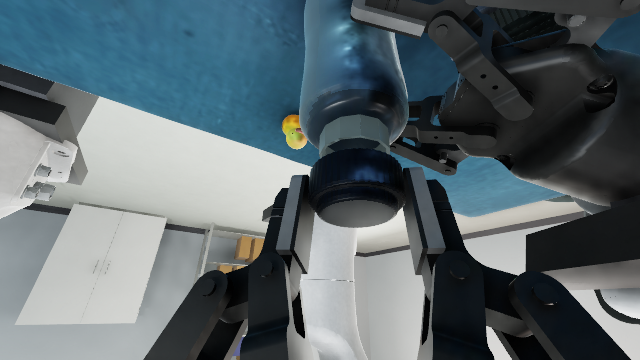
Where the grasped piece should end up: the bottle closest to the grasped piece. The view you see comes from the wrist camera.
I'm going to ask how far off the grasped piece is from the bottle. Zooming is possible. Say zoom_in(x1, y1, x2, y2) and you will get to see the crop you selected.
zoom_in(260, 90, 430, 260)
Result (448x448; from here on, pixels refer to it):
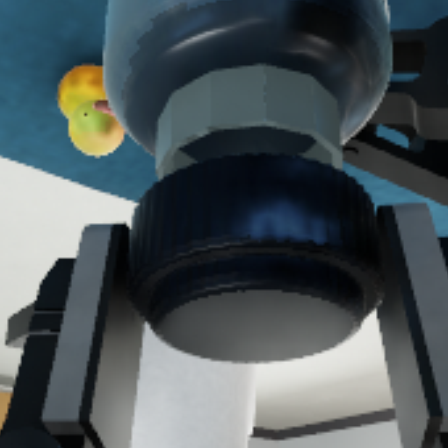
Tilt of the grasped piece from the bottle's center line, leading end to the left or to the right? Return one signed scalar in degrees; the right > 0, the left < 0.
0
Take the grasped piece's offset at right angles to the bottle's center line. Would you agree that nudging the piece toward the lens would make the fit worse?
Yes
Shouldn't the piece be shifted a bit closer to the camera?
No
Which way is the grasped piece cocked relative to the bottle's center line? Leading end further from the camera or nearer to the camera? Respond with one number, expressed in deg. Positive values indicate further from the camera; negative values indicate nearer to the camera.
+4
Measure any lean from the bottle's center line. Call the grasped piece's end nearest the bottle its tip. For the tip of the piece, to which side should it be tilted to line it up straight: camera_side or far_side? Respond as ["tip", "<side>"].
["tip", "camera_side"]
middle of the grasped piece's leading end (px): (250, 223)
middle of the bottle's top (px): (248, 176)
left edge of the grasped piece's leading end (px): (133, 227)
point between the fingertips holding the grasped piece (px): (252, 272)
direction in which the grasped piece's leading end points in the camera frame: [0.04, -0.87, 0.50]
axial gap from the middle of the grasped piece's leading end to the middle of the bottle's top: 13.4 mm
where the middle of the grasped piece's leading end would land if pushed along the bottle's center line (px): (247, 158)
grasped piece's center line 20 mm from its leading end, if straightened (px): (254, 333)
